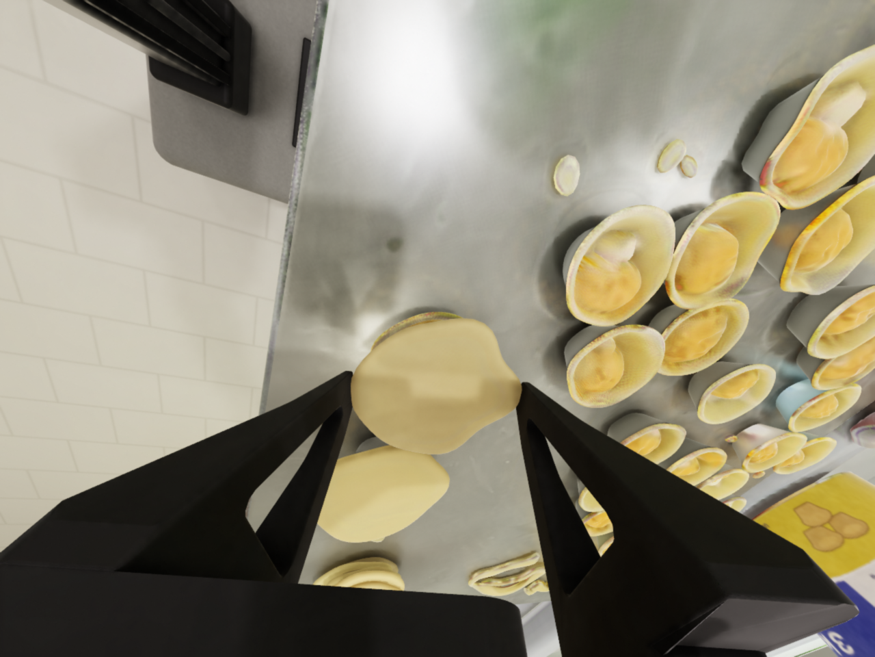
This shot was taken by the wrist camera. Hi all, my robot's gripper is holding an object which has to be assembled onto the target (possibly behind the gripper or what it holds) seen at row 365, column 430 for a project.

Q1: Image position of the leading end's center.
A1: (440, 382)
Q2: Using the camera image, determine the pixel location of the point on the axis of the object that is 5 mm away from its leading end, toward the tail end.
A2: (440, 390)
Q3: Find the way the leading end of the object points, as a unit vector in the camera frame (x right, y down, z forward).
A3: [0.03, -0.48, 0.87]
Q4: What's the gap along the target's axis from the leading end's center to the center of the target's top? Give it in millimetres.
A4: 9.4 mm
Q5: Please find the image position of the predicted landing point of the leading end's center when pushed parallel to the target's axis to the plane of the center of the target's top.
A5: (436, 368)
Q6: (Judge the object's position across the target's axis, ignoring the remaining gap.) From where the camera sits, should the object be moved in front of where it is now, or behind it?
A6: in front
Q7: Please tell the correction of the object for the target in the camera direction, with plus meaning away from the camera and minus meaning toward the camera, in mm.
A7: -2.7 mm
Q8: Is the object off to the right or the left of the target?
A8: It's off to the right.
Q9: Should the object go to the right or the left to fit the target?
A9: It should go to the left.
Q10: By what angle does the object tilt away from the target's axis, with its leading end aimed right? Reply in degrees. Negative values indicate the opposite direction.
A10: 11
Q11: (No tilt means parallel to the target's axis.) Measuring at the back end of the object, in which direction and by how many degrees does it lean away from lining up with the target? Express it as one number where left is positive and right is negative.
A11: +11°
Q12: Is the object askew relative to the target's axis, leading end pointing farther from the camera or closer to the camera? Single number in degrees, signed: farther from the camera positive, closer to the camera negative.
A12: 3
